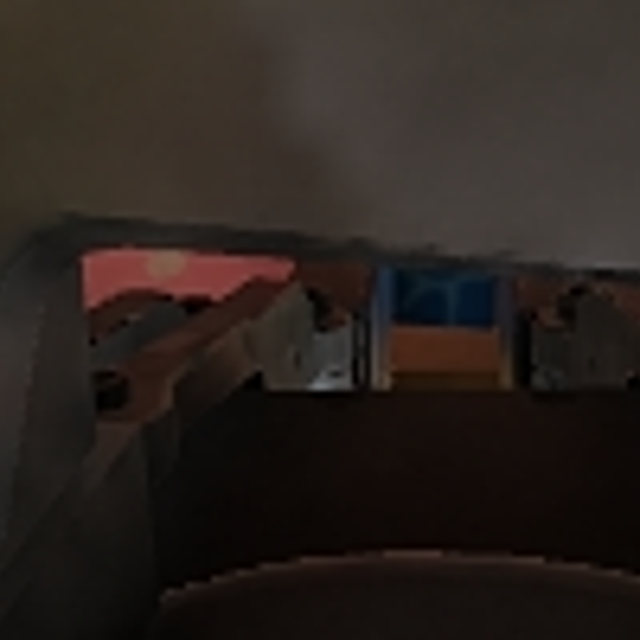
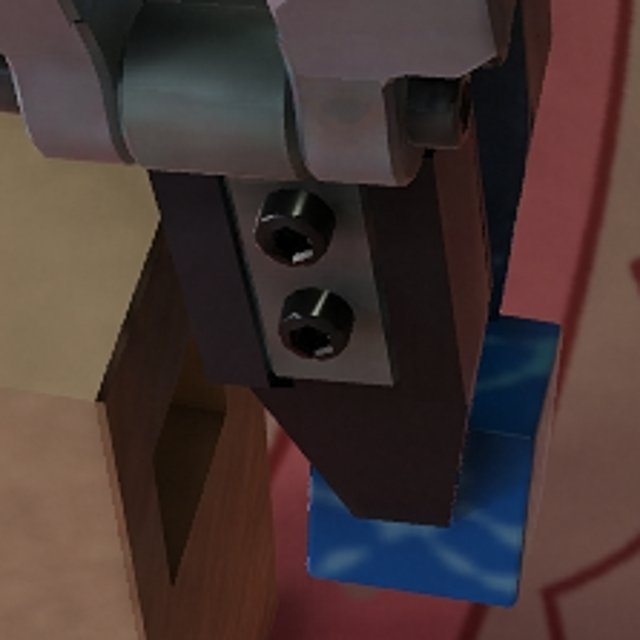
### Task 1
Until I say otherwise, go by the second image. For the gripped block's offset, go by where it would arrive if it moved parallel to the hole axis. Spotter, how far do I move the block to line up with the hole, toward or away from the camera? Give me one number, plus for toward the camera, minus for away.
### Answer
-4 mm
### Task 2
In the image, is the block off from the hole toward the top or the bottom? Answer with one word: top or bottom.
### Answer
top
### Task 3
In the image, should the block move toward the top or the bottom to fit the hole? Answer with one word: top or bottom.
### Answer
bottom
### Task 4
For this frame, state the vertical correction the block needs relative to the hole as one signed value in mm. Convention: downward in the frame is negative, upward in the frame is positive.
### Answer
-2 mm
